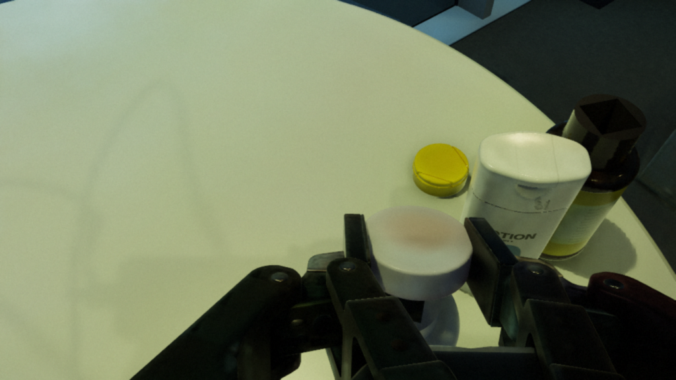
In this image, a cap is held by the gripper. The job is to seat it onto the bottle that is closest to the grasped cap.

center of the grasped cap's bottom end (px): [412, 262]
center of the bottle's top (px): [399, 293]
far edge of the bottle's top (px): [404, 256]
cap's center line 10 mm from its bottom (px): [415, 240]
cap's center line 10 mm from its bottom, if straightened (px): [414, 248]
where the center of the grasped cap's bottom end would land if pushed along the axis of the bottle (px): [408, 294]
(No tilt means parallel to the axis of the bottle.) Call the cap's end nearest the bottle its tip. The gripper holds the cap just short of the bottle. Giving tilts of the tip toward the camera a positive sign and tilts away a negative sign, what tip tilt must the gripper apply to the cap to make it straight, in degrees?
-21°
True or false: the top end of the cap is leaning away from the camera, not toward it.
True
